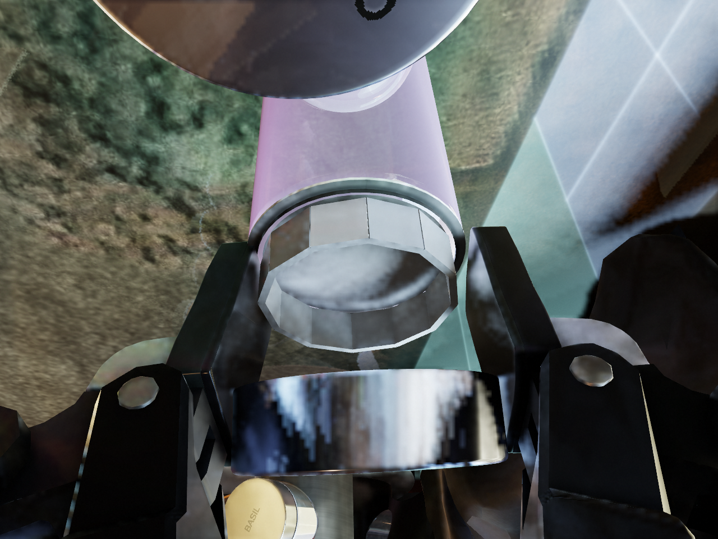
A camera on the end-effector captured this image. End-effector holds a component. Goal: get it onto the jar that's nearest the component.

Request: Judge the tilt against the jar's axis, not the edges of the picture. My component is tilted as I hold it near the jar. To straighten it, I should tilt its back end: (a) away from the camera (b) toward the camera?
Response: b

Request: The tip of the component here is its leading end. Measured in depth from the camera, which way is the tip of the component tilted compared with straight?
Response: Toward the camera
